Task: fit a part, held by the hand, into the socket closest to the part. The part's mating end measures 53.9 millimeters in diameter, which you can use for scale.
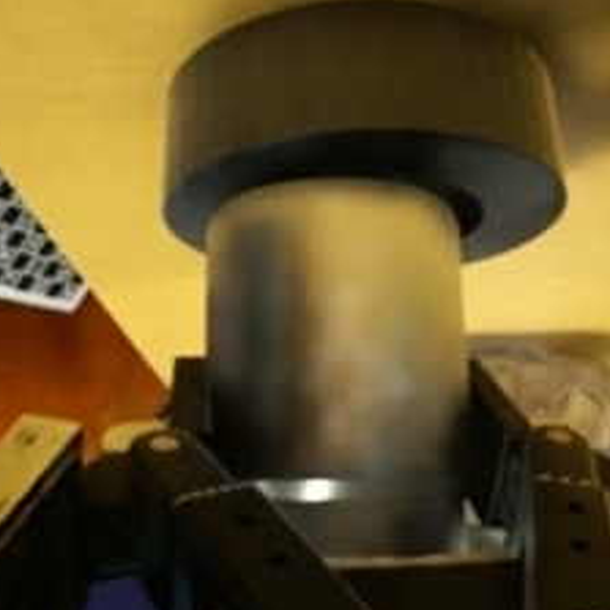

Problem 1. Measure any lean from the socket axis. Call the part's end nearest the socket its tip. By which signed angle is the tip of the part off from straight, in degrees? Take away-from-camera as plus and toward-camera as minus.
-5°

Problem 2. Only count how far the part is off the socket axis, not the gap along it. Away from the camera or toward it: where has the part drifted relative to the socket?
Toward it

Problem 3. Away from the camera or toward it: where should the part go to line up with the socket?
Away from it

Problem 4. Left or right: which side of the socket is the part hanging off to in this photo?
left

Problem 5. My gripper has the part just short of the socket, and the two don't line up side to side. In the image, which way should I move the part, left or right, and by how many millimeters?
Right, 7 mm

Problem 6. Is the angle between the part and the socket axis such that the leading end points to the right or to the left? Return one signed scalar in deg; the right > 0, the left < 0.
0

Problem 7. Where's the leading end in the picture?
(331, 209)

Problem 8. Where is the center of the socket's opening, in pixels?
(365, 222)

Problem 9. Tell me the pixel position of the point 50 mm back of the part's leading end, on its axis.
(336, 447)

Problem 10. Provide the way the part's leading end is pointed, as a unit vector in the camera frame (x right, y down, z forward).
[0.00, -0.99, 0.14]

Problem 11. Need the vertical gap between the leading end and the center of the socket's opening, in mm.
2 mm

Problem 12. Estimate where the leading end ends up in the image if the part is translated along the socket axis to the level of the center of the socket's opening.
(331, 199)

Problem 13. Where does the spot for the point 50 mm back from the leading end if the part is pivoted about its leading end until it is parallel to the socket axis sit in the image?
(336, 446)

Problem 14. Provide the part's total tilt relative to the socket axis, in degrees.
5°
